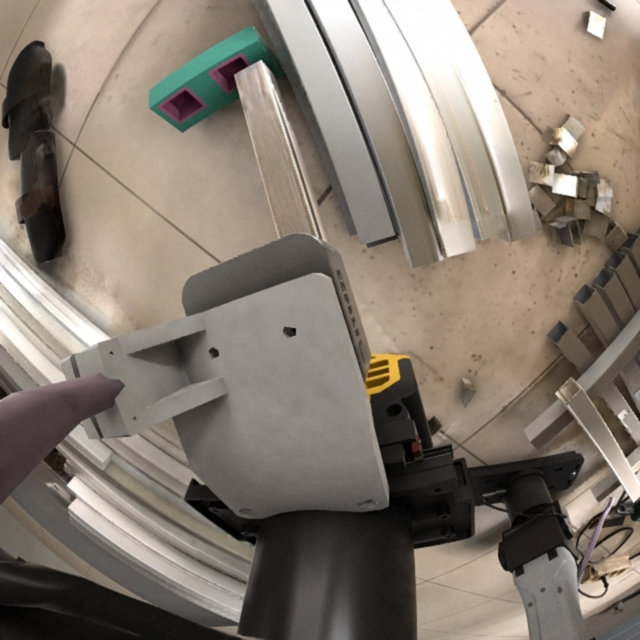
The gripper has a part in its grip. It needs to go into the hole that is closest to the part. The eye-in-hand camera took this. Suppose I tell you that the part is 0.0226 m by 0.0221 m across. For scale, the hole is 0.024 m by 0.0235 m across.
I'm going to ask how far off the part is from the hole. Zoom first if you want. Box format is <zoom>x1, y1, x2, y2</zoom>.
<zoom>170, 0, 330, 160</zoom>
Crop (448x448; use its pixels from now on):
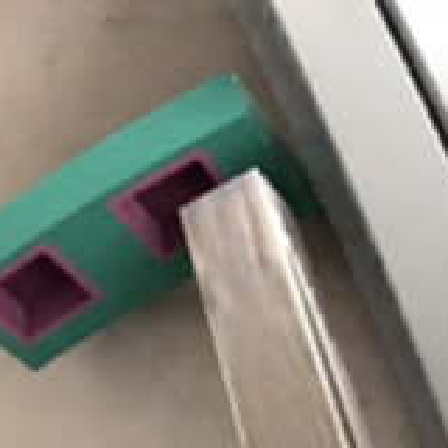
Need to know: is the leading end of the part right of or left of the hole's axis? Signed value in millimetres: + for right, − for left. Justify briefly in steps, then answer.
Leading end at x=237, y=211, hole at x=180, y=207
Gap along the axis ≈ 9.4 mm
Pushed straight in, it lands at x=231, y=192
Its miss has a component of 53.5 px right
Scale that way ≈ 3.87 px/mm
Offset = 53.5 / 3.87 = 13.8 mm
So: 13.8
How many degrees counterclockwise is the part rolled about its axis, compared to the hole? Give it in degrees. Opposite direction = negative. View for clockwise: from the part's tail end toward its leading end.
3
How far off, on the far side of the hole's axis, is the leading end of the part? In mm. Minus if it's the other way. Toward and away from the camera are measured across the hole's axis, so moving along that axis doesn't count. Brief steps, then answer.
Leading end at x=237, y=211, hole at x=180, y=207
Gap along the axis ≈ 9.4 mm
Pushed straight in, it lands at x=231, y=192
Its miss has a component of 0.5 px towards the camera
Scale that way ≈ 2.77 px/mm
Offset = 0.5 / 2.77 = 0.2 mm
So: -0.2
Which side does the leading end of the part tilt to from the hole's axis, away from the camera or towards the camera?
towards
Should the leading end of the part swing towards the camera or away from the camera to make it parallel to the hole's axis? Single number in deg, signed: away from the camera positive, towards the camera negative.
7
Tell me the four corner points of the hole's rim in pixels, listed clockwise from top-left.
x=117, y=203, x=197, y=158, x=239, y=213, x=164, y=254
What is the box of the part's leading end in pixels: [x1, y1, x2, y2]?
[178, 167, 294, 252]
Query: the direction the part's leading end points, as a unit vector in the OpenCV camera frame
[-0.28, -0.96, 0.01]
